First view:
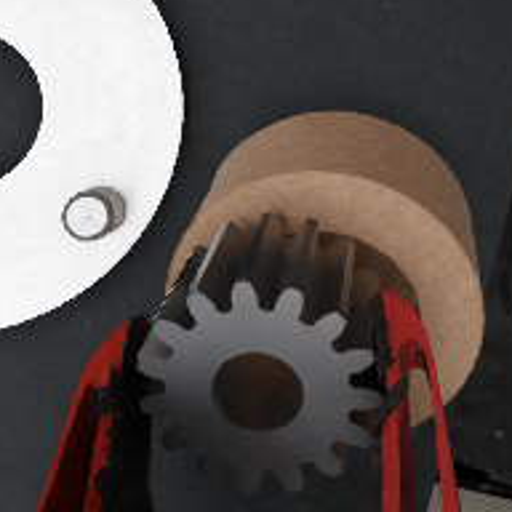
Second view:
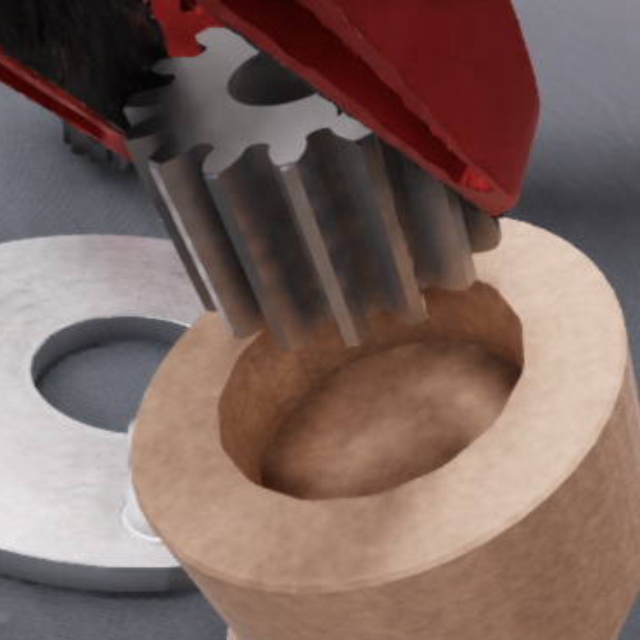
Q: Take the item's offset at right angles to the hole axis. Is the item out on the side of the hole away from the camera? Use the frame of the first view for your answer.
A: No

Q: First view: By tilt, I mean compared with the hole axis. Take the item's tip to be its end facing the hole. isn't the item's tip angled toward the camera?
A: no

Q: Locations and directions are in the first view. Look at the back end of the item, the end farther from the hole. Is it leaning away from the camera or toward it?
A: Toward it

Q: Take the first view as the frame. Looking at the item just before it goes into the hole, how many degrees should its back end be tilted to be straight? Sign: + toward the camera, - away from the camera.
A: -3°

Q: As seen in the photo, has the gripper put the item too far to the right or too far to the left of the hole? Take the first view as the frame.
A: It has put it too far to the left.

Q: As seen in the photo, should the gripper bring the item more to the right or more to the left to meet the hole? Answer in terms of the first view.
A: It should bring it more to the right.
